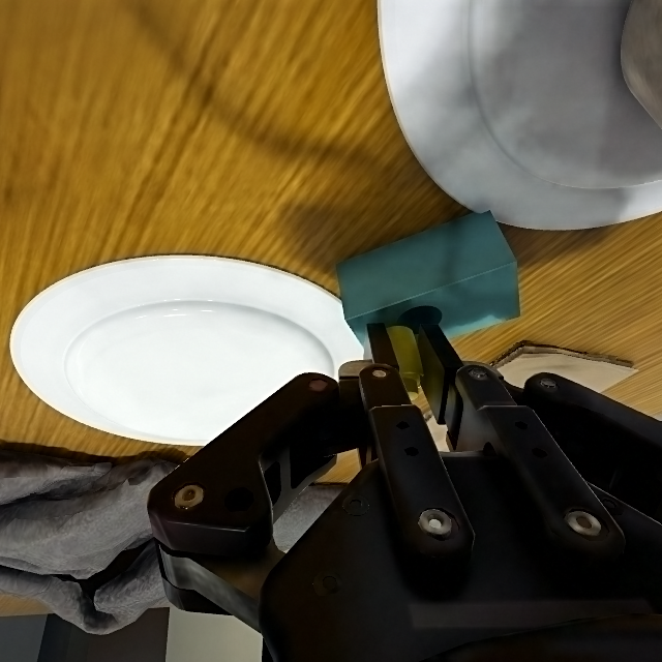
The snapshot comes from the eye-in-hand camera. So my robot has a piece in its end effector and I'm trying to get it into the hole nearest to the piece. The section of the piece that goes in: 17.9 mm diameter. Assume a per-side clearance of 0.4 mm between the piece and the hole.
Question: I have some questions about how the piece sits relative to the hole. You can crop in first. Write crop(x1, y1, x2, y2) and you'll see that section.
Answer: crop(300, 250, 470, 420)
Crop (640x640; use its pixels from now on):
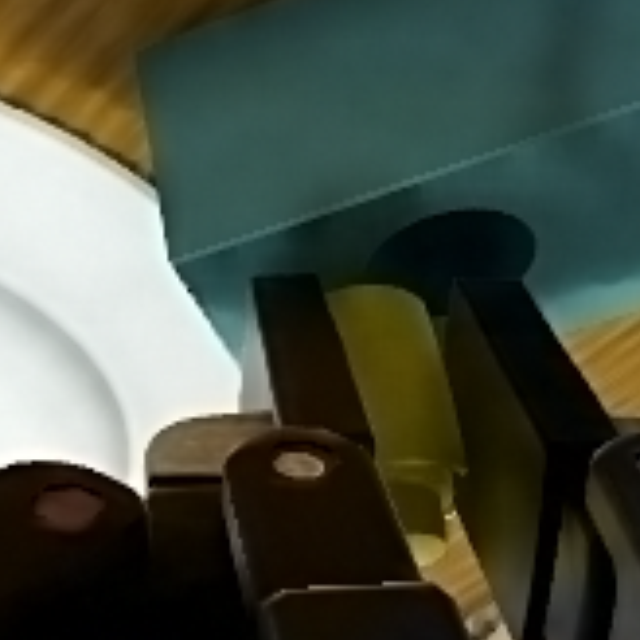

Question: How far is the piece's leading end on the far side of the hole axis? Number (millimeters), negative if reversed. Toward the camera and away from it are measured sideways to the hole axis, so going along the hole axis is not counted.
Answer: +2

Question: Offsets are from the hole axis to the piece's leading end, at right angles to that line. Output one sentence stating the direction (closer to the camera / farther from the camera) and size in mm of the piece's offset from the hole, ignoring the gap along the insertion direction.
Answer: The piece is 2 mm farther from the camera.

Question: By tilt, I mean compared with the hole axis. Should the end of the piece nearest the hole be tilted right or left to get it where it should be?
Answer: left

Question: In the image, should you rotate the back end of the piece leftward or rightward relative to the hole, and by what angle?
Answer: Rightward, 3°

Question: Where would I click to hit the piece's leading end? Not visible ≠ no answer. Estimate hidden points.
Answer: (355, 322)

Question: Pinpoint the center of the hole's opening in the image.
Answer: (449, 265)

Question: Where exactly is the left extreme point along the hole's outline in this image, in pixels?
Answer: (364, 288)

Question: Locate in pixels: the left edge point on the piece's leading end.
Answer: (286, 337)

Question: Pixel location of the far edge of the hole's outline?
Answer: (460, 312)

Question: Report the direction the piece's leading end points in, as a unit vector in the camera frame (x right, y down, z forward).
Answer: [-0.08, -0.84, 0.53]

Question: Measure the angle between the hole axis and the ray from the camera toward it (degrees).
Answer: 55 degrees

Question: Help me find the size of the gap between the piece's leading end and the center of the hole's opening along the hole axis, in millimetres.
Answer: 3 mm

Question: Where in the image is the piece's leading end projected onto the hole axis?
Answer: (455, 286)

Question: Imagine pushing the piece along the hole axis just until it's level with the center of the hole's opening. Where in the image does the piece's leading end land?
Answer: (350, 301)

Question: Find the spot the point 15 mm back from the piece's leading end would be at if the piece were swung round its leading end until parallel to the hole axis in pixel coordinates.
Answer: (384, 439)
